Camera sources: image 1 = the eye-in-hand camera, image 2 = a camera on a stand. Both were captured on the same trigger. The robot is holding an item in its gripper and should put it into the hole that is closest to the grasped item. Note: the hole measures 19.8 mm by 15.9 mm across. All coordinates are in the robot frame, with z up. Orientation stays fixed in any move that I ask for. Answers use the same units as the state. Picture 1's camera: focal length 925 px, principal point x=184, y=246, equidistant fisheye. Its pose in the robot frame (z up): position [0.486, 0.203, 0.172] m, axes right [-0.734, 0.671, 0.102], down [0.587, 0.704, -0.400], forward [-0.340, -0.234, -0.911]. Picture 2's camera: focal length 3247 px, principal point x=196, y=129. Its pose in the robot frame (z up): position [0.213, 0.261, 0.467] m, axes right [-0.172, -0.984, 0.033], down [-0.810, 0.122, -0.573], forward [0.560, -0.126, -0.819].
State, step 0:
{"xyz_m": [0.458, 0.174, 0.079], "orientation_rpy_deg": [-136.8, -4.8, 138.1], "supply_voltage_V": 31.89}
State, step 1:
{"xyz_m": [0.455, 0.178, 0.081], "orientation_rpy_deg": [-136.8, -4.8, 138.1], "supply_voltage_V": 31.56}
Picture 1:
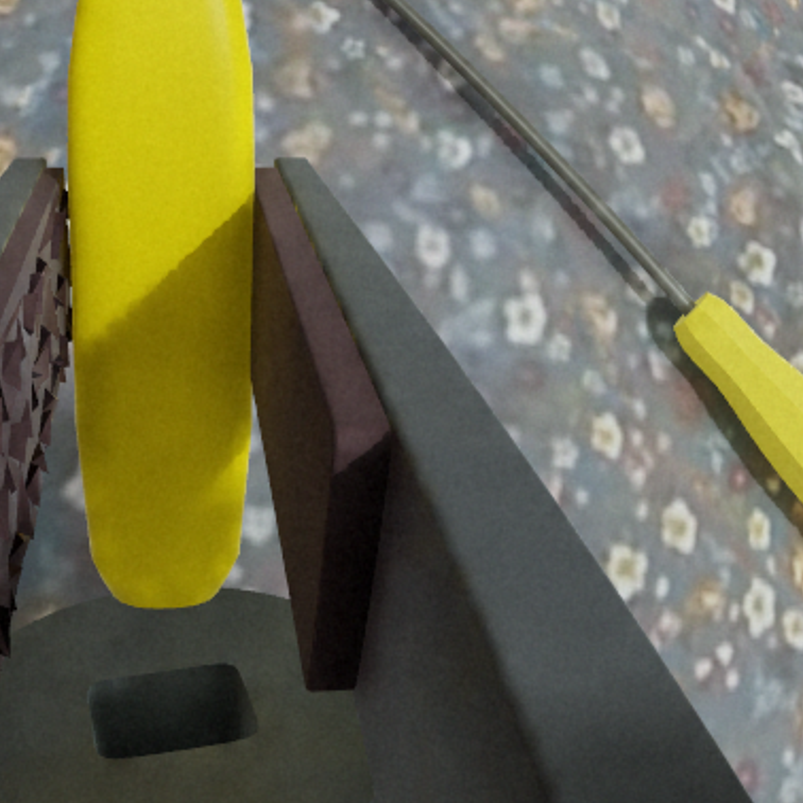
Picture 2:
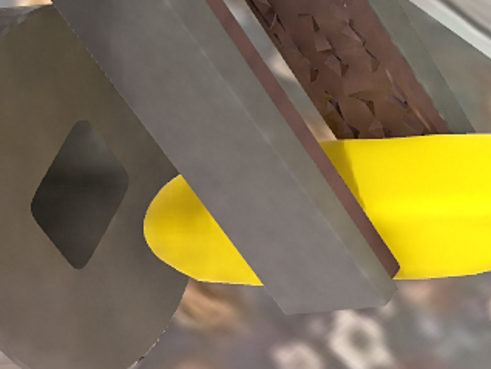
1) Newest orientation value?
[-136.8, -4.8, 138.1]
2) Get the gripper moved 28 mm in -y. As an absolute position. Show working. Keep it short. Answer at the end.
Now at [0.455, 0.178, 0.081]
Move by [0.000, -0.028, 0.000]
x: 0.455 + 0.000 = 0.455
y: 0.178 - 0.028 = 0.150
z: 0.081 + 0.000 = 0.081
Final answer: [0.455, 0.150, 0.081]
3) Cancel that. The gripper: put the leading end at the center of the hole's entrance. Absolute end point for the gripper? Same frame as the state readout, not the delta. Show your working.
Now at [0.455, 0.178, 0.081]
Move by [0.010, 0.012, -0.005]
x: 0.455 + 0.010 = 0.465
y: 0.178 + 0.012 = 0.190
z: 0.081 - 0.005 = 0.076
Final answer: [0.465, 0.190, 0.076]
